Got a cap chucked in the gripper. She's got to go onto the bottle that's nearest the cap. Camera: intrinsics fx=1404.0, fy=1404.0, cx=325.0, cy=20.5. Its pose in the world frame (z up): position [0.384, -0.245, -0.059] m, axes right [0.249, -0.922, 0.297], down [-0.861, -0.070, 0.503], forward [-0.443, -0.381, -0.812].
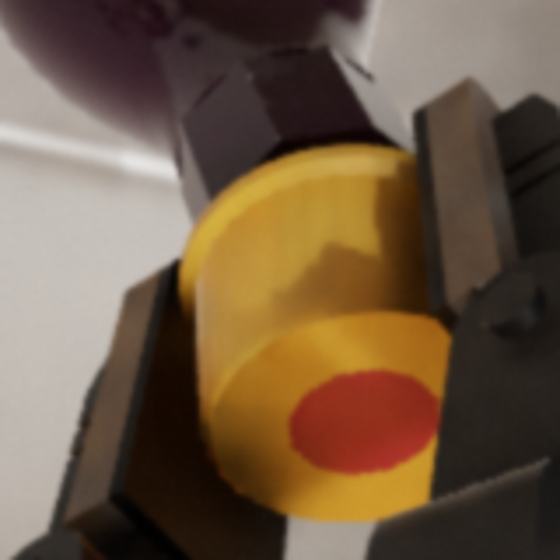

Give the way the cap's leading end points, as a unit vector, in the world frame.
[0.08, -0.18, -0.98]
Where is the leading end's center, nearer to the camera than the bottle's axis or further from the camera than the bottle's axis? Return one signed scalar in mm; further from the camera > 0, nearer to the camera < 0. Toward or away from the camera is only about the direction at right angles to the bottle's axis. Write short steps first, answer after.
Leading end at (340,271), bottle at (323,225)
Gap along the axis ≈ 7.1 mm
Pushed straight on, it lands at (320,228)
Its miss has a component of 0.5 px further from the camera
Scale that way ≈ 6.88 px/mm
Offset = 0.5 / 6.88 = 0.1 mm
Final answer: 0.1
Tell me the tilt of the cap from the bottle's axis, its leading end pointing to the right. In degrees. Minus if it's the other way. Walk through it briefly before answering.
Leading end at (340,271)
10 mm back along its center line: (352,342)
If it were straight, that would be at (372,337)
The difference has a component of 20.2 px to the left
At about 10.33 px/mm, that's 20.2 / 10.33 = 2.0 mm
Its rear end leans asin(2.0 / 10) = 12° that way, so its leading end points to the right
Final answer: 12
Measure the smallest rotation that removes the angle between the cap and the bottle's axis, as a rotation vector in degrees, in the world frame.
[11, 5, 0]
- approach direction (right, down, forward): [-0.30, -0.50, 0.81]
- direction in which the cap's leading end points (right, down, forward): [-0.10, -0.55, 0.83]
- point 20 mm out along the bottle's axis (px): (386,355)
